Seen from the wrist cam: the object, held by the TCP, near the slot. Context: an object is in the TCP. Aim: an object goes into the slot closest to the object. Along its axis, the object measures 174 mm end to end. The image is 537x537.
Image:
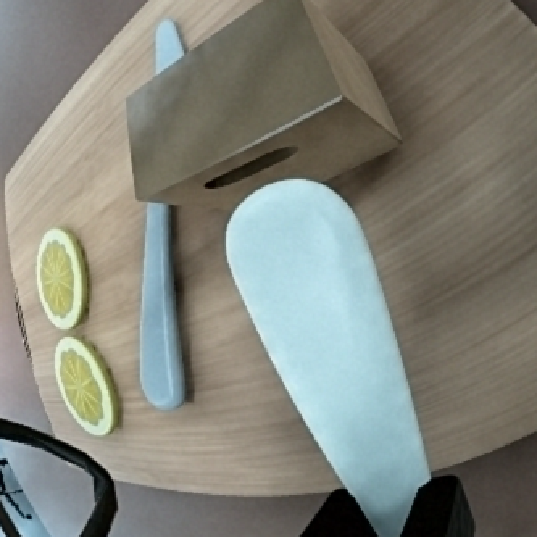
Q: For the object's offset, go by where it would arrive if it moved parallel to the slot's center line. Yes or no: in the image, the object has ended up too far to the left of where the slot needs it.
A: No
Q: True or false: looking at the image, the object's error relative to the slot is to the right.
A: True
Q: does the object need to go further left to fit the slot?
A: yes
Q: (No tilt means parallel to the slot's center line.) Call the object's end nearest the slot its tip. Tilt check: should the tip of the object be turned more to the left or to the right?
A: right
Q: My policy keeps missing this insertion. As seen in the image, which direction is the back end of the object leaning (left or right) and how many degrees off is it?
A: Right, 4 degrees
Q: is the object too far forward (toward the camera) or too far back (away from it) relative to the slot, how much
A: too far forward, 17.3 mm
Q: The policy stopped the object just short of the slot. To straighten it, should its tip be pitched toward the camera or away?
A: Its tip should be pitched away from the camera.
